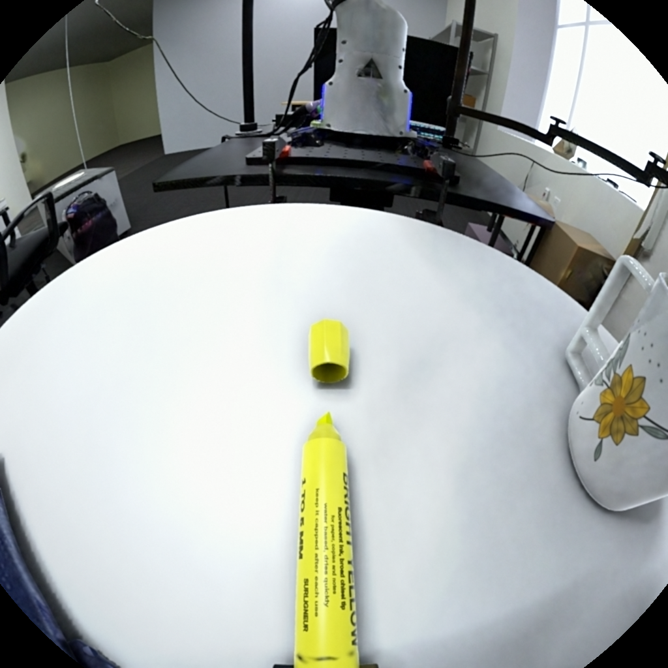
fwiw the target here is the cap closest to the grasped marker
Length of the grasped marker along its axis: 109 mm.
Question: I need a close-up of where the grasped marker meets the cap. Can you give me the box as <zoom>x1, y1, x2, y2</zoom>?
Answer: <zoom>240, 330, 400, 490</zoom>
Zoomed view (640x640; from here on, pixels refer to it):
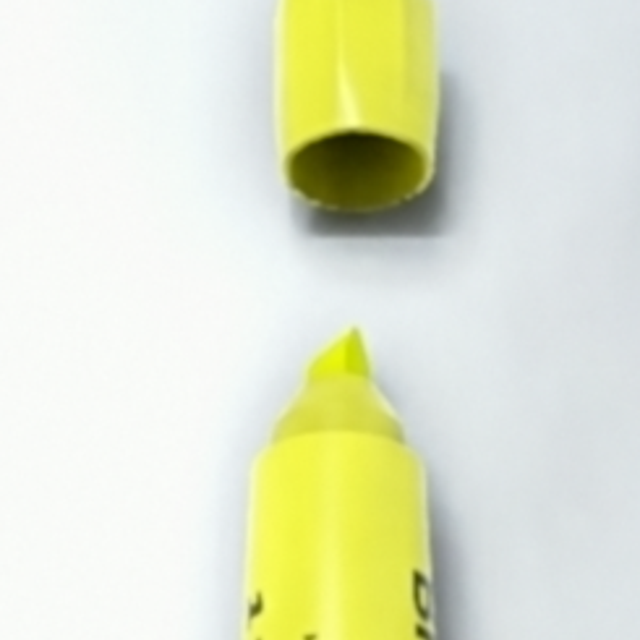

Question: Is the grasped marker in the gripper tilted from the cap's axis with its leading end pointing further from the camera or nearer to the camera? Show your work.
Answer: If it were straight, the grasped marker would be seen about 64° from end-on
It's seen about 55° from end-on
Its tail end leans 64 - 55 = 9° nearer to the camera, so its leading end points further from the camera
=> Further

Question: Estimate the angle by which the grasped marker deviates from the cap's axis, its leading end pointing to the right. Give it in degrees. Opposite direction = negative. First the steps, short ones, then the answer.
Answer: Leading end at (342, 333)
30 mm back along its center line: (343, 610)
If it were straight, that would be at (347, 624)
The difference has a component of 3.1 px to the left
At about 11.44 px/mm, that's 3.1 / 11.44 = 0.3 mm
Its tail end leans asin(0.3 / 30) = 1° that way, so its leading end points to the right
=> 1

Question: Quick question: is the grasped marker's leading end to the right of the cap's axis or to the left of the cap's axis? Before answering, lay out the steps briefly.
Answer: Leading end at (342, 333), cap at (357, 172)
Gap along the axis ≈ 16.8 mm
Pushed straight in, it lands at (340, 194)
Its miss has a component of 16.7 px to the left
Scale that way ≈ 9.33 px/mm
Offset = 16.7 / 9.33 = 1.8 mm
=> Left

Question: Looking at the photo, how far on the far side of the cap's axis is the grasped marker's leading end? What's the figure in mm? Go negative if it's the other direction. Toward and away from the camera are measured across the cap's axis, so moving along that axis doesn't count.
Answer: 4.4

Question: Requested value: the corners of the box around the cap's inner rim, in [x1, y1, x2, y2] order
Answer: [288, 131, 425, 208]

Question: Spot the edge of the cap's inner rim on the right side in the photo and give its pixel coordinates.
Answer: (426, 170)
